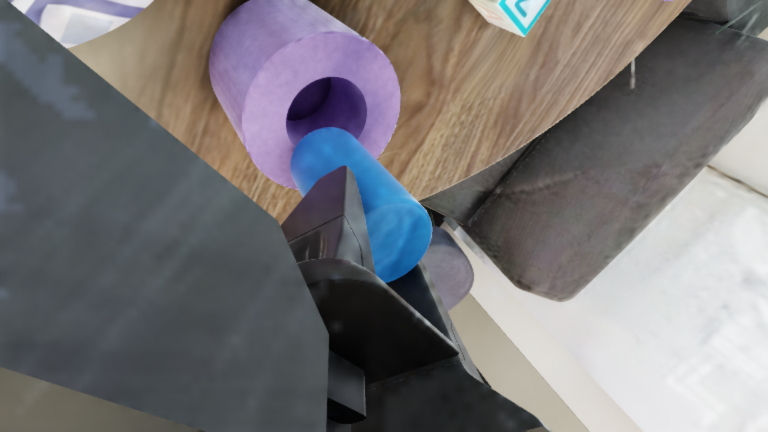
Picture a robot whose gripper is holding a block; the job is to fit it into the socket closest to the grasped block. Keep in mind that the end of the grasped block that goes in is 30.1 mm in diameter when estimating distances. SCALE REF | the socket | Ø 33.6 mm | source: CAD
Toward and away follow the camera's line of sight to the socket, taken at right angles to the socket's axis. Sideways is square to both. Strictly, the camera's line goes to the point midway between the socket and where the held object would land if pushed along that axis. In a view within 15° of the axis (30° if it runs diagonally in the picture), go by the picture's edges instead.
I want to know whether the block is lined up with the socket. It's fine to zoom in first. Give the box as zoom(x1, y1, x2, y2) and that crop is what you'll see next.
zoom(230, 30, 510, 310)
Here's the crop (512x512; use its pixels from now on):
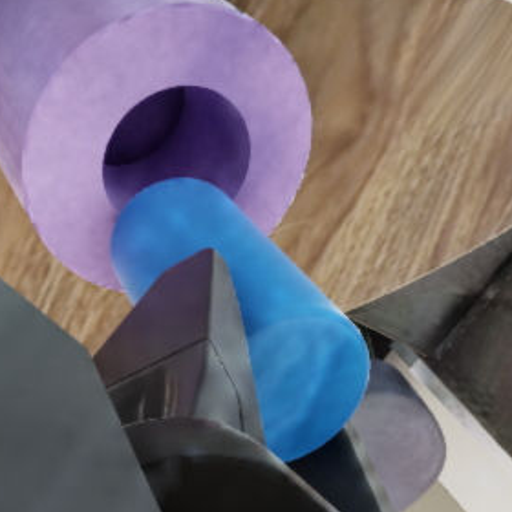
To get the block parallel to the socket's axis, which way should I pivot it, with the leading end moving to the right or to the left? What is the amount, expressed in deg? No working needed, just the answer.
0 degrees
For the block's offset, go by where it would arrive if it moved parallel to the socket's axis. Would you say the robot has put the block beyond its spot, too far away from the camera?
Yes
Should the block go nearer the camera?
Yes
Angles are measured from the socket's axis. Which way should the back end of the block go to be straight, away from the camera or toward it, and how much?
Away from the camera, 9 degrees.
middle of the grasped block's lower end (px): (176, 242)
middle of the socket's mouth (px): (179, 164)
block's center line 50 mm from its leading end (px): (265, 362)
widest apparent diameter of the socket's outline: 160 px
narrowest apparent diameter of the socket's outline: 137 px
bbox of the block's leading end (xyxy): [108, 176, 240, 303]
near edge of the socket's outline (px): (133, 106)
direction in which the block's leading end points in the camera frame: [-0.40, -0.50, 0.77]
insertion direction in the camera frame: [-0.48, -0.58, 0.66]
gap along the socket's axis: 0.4 cm
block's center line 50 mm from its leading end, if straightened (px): (288, 383)
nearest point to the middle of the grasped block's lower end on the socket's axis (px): (188, 173)
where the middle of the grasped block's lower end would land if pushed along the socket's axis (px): (168, 232)
